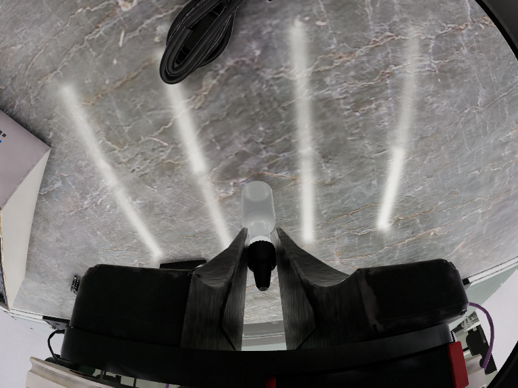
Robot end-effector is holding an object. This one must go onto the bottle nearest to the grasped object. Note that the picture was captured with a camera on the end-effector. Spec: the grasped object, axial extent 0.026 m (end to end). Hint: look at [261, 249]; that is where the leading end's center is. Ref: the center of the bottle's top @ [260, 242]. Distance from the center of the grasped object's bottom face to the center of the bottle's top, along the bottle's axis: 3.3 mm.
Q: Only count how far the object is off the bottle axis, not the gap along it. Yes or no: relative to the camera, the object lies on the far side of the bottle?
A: Yes

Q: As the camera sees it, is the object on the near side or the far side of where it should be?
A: the far side

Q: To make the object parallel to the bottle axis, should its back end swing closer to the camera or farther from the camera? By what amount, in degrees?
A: Farther, 2.5°

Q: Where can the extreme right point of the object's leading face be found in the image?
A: [275, 248]

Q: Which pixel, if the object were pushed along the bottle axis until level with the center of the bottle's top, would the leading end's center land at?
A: [261, 244]

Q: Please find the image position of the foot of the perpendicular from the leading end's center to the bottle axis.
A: [260, 247]

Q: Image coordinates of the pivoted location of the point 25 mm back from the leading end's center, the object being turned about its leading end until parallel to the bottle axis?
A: [264, 289]
